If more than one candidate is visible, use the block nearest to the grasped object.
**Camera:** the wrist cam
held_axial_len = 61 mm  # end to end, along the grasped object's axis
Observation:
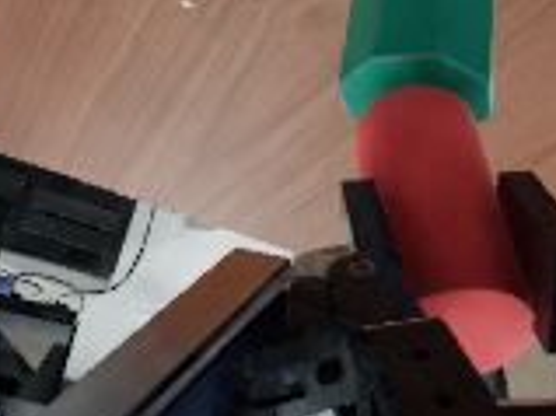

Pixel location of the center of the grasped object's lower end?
(413, 132)
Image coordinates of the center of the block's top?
(415, 102)
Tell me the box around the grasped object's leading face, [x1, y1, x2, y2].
[354, 83, 474, 175]
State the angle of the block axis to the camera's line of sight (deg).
55
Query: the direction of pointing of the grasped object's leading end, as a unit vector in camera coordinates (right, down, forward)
[-0.03, -0.67, 0.74]
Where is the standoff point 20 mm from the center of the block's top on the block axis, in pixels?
(409, 170)
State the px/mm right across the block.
4.0
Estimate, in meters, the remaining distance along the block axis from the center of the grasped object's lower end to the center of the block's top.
0.0091 m
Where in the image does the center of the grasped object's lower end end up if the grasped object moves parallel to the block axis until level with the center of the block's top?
(416, 102)
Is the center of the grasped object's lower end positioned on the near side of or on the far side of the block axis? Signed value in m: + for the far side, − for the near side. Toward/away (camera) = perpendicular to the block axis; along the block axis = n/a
-0.0001
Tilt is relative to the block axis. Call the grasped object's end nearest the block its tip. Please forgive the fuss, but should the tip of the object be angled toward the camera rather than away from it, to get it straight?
Yes
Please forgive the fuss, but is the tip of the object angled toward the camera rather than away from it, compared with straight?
No
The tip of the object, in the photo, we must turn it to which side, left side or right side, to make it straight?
right
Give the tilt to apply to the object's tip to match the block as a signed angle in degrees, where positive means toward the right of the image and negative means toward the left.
+11°
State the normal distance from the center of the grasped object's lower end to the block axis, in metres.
0.0003
